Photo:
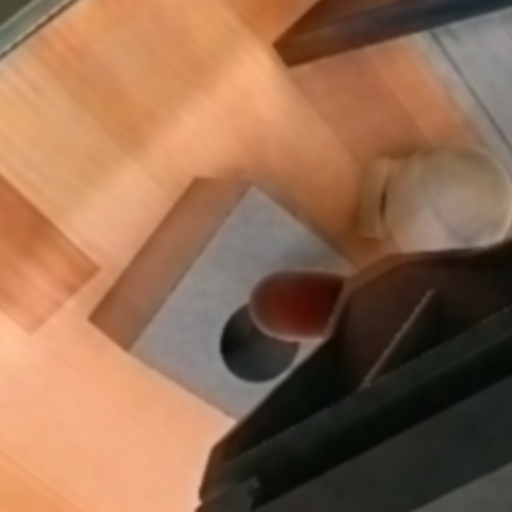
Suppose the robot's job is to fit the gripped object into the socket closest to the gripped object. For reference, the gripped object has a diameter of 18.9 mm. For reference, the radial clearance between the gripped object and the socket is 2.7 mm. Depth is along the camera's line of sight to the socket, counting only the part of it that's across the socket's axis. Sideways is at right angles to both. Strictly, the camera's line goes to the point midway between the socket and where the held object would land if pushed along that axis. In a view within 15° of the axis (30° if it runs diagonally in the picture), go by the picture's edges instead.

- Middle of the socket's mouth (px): (261, 341)
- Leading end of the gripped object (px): (276, 304)
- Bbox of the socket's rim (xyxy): [220, 299, 300, 383]
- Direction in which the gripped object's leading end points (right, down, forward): [-0.60, 0.01, 0.80]
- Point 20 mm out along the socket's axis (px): (288, 355)
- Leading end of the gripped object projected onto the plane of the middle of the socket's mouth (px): (256, 296)
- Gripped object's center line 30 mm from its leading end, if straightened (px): (325, 322)
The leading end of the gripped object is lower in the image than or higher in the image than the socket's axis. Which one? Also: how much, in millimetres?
Higher, 11.3 mm
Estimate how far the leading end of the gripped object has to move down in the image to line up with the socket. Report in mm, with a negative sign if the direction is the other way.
11.3
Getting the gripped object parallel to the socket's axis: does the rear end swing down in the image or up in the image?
Down
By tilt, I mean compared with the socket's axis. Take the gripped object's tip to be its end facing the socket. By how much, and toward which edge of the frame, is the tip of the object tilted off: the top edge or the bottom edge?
9° toward the bottom edge
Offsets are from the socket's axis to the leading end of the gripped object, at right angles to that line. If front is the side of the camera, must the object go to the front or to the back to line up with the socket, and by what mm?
To the back, 7.4 mm.
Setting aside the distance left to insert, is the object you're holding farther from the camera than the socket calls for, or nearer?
Nearer
